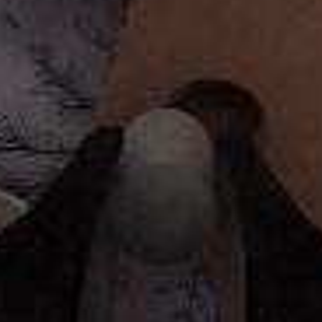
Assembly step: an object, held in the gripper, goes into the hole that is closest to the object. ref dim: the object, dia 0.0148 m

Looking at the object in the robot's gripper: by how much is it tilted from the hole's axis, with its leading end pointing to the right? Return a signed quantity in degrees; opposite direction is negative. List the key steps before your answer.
Leading end at (165, 153)
20 mm back along its center line: (163, 192)
If it were straight, that would be at (164, 192)
The difference has a component of 1.3 px to the left
At about 7.14 px/mm, that's 1.3 / 7.14 = 0.2 mm
Its back end leans asin(0.2 / 20) = 1° that way, so its leading end points to the right
=> 1
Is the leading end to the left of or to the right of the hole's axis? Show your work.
Leading end at (165, 153), hole at (212, 133)
Gap along the axis ≈ 20.0 mm
Pushed straight in, it lands at (166, 122)
Its miss has a component of 45.8 px to the left
Scale that way ≈ 5.53 px/mm
Offset = 45.8 / 5.53 = 8.3 mm
=> Left
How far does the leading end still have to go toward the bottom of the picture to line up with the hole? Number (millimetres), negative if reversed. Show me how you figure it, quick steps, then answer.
Leading end at (165, 153), hole at (212, 133)
Gap along the axis ≈ 20.0 mm
Pushed straight in, it lands at (166, 122)
Its miss has a component of 12.0 px toward the top of the picture
Scale that way ≈ 5.39 px/mm
Offset = 12.0 / 5.39 = 2.2 mm
=> 2.2
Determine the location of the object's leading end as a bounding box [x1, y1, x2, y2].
[119, 108, 211, 197]
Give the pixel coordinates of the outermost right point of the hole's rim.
(268, 133)
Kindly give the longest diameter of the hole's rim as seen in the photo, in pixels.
112
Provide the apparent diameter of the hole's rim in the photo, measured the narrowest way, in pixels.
109
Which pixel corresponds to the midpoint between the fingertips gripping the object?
(163, 115)
